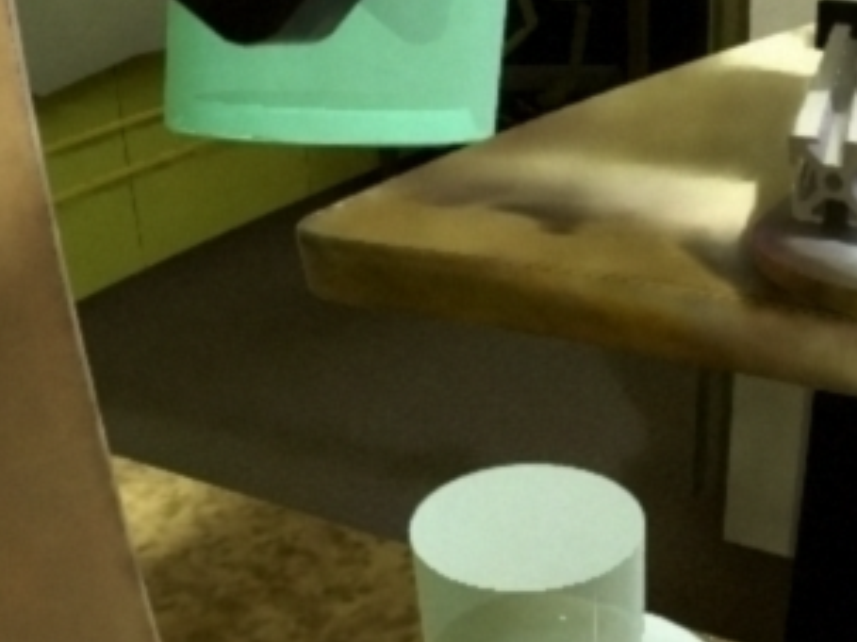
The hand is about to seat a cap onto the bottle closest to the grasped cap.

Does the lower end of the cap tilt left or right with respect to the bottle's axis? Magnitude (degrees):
Left, 8°
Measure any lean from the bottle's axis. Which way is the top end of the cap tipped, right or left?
It's tipped right.
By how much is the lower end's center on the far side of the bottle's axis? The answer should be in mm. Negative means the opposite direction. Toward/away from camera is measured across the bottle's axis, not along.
+6.3
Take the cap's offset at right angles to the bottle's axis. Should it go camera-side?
Yes.
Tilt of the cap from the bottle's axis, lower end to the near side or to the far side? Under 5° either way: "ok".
Near side
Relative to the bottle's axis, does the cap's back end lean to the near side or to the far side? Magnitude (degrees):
Far side, 6°
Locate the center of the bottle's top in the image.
(527, 522)
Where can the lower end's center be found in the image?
(328, 128)
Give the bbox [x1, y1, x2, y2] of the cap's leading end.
[164, 114, 493, 147]
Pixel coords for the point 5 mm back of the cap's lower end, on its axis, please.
(333, 56)
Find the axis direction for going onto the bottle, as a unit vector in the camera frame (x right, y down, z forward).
[0.01, 0.82, 0.57]
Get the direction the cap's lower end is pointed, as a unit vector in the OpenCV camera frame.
[-0.10, 0.88, 0.46]
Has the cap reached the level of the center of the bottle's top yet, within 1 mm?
No
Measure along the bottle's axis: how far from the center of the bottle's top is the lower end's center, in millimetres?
29.0 mm
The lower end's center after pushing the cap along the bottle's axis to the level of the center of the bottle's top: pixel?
(368, 493)
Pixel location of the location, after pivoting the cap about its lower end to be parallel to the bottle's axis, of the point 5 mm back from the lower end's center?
(322, 57)
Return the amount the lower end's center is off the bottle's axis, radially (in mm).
13.5 mm
